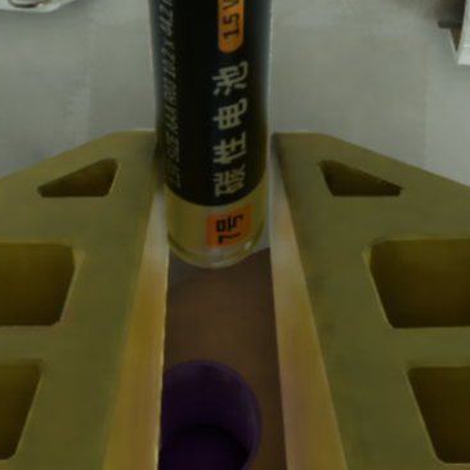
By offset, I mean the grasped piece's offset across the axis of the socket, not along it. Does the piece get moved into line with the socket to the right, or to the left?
left
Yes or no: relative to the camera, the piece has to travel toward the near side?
Yes
